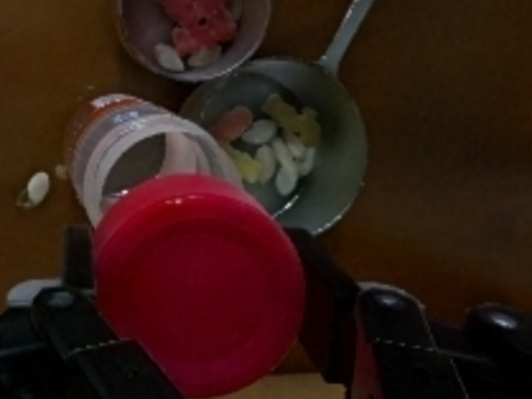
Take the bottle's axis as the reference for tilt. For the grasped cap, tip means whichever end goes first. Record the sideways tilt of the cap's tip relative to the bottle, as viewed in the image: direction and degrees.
Right, 5°
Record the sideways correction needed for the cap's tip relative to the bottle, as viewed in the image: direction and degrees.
Left, 5°
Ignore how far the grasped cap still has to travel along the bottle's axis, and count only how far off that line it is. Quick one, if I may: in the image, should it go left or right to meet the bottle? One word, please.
right
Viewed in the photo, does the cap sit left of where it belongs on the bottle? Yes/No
Yes
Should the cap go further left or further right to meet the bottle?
right
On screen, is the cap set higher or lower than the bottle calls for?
lower
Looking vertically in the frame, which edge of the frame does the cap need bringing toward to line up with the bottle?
The top edge
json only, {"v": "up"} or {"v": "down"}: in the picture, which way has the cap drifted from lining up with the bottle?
{"v": "down"}
